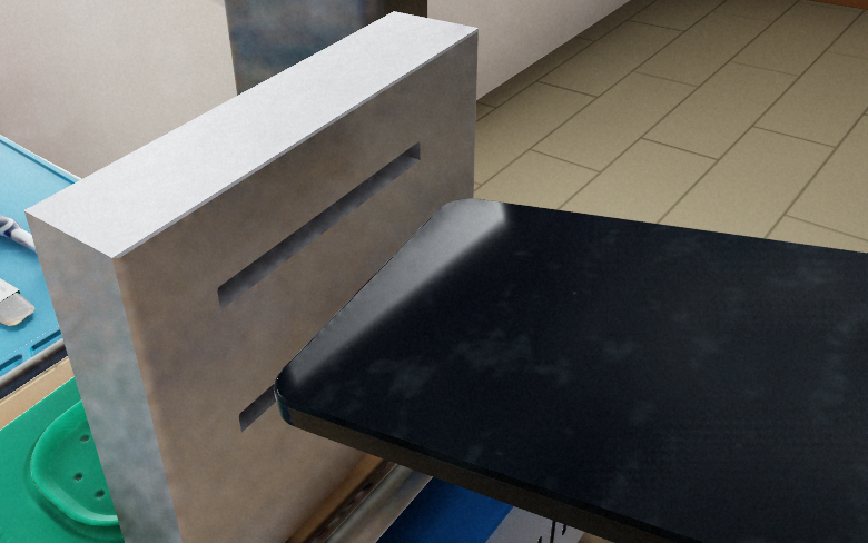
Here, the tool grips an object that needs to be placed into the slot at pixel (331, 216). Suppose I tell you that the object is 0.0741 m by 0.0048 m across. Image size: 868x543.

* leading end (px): (370, 288)
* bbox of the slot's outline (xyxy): [216, 140, 419, 310]
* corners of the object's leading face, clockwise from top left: (445, 199), (448, 217), (271, 404), (265, 383)
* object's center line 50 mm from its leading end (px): (626, 346)
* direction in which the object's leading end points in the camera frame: [-0.80, -0.12, 0.59]
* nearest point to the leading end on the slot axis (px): (426, 253)
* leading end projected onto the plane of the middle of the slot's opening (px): (272, 245)
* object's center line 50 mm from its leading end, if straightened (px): (613, 395)
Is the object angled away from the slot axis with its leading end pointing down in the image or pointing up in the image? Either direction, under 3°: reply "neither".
down
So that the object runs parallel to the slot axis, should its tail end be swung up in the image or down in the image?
down
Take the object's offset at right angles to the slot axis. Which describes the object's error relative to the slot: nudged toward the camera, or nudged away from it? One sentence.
It's nudged toward the camera.
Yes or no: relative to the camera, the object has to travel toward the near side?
No
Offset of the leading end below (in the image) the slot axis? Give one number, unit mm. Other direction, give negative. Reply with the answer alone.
+11.2
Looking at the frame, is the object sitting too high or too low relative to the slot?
Too low
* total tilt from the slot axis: 10°
